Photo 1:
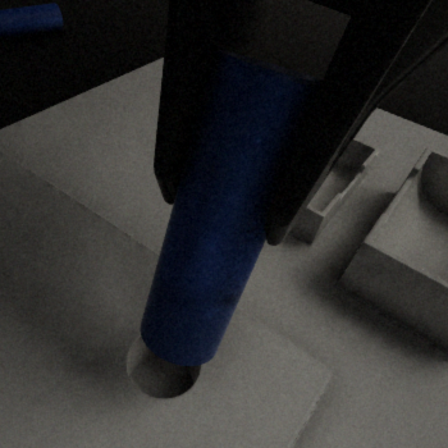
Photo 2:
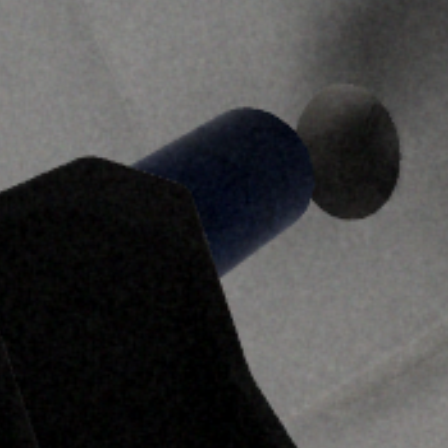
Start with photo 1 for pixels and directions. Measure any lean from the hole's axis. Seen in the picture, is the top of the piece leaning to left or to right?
right
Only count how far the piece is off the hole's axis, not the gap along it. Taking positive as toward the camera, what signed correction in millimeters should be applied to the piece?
-1.3 mm
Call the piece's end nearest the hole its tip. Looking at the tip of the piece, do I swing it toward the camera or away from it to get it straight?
Away
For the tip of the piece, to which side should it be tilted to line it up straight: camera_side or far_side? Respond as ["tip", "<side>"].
["tip", "far_side"]
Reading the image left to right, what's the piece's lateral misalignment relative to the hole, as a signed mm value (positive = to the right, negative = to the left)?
+2.1 mm
